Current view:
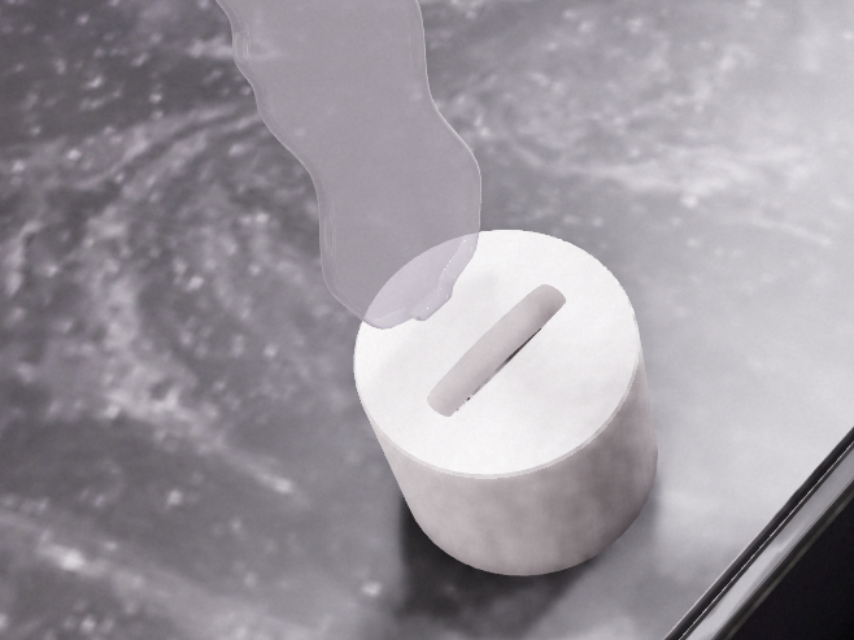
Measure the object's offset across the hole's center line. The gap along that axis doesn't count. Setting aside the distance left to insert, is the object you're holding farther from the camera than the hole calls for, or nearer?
Farther
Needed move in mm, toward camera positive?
9 mm
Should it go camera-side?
Yes.
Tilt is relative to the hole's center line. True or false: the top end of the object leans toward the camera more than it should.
False
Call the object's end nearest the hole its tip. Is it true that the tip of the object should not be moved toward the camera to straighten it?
Yes
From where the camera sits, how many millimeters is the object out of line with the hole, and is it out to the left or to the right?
7 mm, to the left
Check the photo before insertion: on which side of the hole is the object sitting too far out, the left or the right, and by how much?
The left, 7 mm
